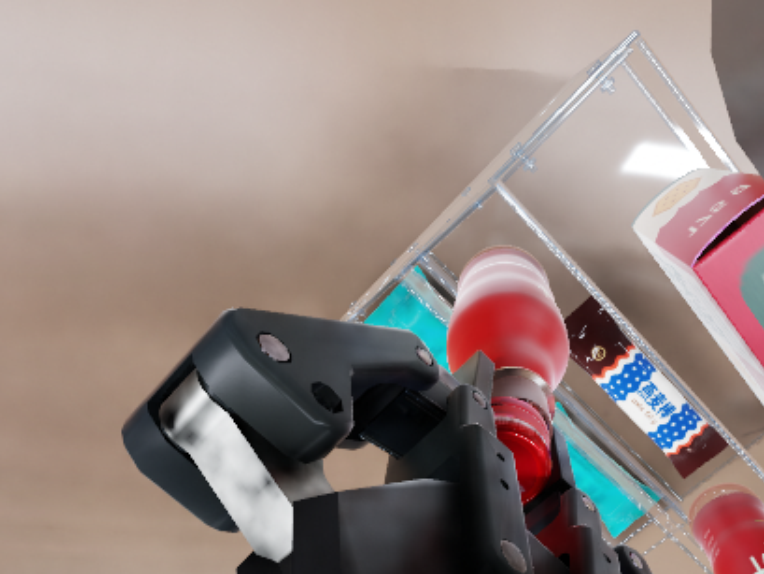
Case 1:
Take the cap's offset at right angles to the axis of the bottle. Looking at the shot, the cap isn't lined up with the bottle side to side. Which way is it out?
Left
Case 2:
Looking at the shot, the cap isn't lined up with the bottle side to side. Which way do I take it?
Right
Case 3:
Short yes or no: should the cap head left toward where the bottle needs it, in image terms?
No
